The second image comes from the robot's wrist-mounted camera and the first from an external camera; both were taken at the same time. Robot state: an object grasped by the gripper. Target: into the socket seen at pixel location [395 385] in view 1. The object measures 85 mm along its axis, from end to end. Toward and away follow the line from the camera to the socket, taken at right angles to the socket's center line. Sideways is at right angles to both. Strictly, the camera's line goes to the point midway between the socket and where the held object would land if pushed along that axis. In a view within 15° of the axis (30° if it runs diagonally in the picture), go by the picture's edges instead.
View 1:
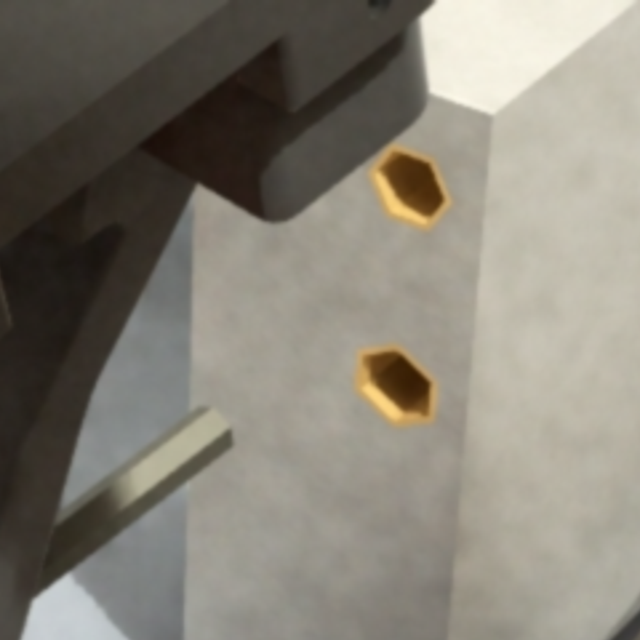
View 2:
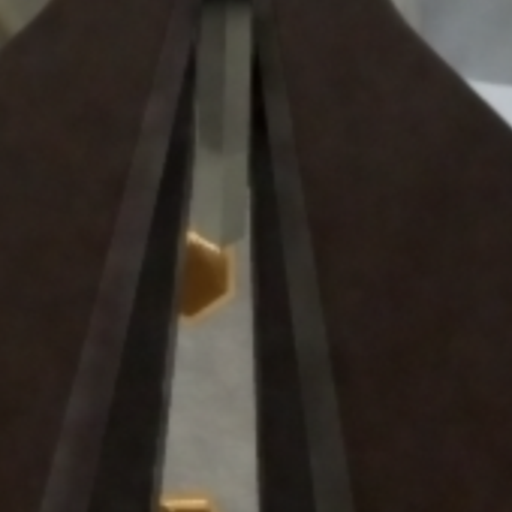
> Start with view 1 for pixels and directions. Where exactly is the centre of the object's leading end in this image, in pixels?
(216, 425)
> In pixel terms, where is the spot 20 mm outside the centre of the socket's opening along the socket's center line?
(290, 476)
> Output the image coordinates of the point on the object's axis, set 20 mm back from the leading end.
(70, 534)
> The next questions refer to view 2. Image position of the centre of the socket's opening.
(190, 273)
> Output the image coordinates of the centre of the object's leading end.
(221, 223)
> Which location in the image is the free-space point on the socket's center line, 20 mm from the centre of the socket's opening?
(149, 194)
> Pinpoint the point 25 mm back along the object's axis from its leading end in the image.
(229, 43)
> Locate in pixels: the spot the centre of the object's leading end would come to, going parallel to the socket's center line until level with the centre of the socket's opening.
(260, 310)
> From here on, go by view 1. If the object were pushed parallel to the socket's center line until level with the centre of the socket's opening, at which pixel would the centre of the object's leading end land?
(335, 328)
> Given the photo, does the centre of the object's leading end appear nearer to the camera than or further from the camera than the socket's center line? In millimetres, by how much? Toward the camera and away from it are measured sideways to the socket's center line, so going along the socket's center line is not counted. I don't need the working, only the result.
Further, 1.3 mm
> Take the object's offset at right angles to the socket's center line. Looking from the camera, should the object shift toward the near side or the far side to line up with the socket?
Near side
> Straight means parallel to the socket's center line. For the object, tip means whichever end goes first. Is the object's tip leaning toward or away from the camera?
It's leaning toward the camera.
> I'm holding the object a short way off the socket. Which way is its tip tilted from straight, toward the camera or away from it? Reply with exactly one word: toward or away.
toward
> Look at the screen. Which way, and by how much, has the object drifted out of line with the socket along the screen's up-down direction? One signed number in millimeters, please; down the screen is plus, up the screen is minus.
-8.8 mm
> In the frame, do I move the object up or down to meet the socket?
down
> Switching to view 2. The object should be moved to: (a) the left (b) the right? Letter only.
a
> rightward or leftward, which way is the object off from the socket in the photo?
rightward
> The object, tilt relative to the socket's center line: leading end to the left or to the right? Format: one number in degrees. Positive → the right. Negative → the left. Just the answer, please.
-16.3
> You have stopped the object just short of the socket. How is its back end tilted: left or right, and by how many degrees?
Right, 16.3°
